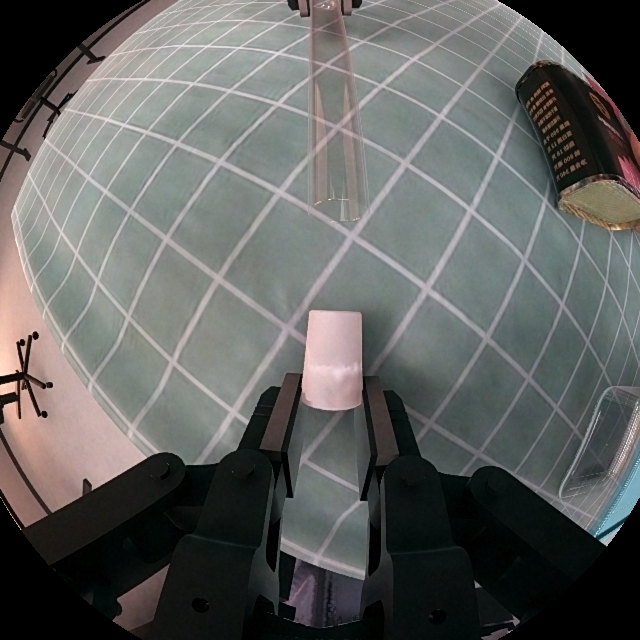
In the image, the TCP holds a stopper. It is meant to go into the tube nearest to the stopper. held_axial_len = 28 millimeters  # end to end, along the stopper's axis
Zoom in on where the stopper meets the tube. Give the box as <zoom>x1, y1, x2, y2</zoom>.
<zoom>200, 160, 490, 450</zoom>
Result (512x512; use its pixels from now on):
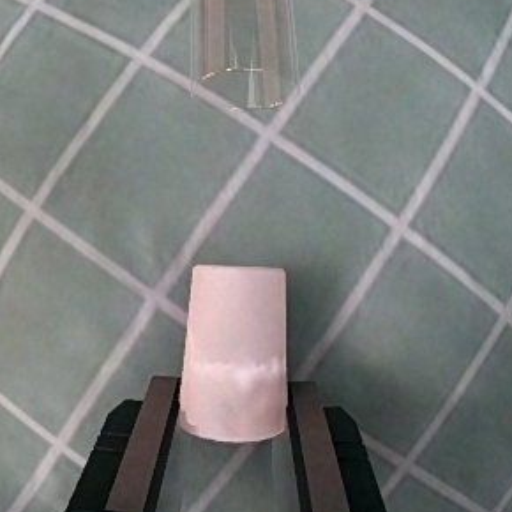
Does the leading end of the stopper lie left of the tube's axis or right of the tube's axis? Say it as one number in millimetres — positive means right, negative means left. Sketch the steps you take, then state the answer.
Leading end at (239, 266), tube at (245, 93)
Gap along the axis ≈ 31.3 mm
Pushed straight in, it lands at (235, 94)
Its miss has a component of 10.1 px left
Scale that way ≈ 5.53 px/mm
Offset = 10.1 / 5.53 = 1.8 mm
=> -1.8
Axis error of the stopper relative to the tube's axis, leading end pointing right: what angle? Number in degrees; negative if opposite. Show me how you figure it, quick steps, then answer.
Leading end at (239, 266)
20 mm back along its center line: (234, 380)
If it were straight, that would be at (240, 380)
The difference has a component of 5.9 px left
At about 5.67 px/mm, that's 5.9 / 5.67 = 1.0 mm
Its rear end leans asin(1.0 / 20) = 3° that way, so its leading end points right
=> 3
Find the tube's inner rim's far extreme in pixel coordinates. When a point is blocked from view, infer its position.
(245, 110)
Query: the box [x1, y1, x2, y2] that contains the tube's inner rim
[195, 73, 295, 110]
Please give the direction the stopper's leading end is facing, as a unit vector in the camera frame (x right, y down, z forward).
[0.04, -1.00, -0.02]
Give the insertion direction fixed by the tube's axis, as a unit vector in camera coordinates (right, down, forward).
[-0.02, -1.00, -0.03]
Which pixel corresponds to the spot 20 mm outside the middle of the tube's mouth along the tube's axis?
(248, 201)
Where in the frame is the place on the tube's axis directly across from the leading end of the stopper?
(249, 266)
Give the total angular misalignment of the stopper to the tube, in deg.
3°
